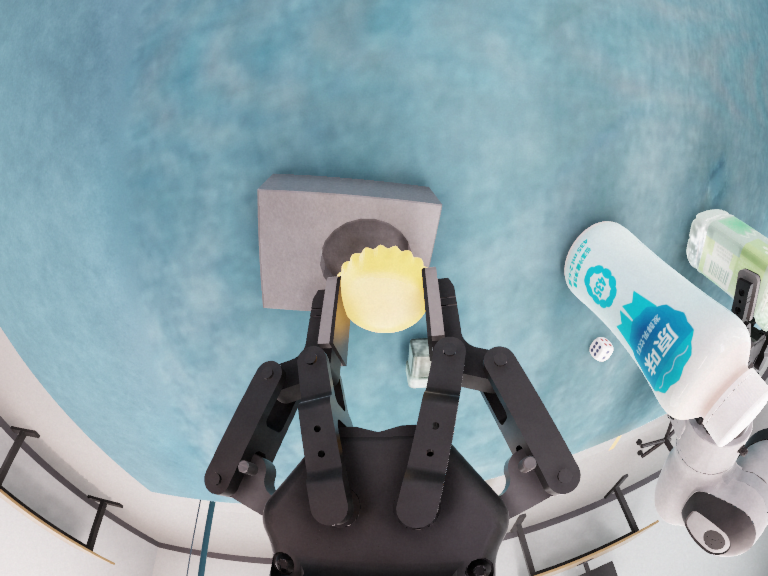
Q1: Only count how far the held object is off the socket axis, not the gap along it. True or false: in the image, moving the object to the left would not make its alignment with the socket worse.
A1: True
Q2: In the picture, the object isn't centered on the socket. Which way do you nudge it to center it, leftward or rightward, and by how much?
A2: Leftward, 8.4 mm
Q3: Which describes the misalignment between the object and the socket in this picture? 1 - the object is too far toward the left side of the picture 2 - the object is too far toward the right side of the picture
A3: 2
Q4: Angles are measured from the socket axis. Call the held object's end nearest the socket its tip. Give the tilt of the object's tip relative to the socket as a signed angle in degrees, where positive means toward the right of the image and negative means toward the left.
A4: +7°
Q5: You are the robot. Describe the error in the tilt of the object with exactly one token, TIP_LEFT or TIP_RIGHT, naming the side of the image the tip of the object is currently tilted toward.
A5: TIP_RIGHT
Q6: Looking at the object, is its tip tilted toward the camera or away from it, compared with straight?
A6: toward
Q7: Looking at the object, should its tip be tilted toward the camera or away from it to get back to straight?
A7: away
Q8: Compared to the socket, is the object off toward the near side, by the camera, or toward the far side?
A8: Toward the far side, 3.9 mm.
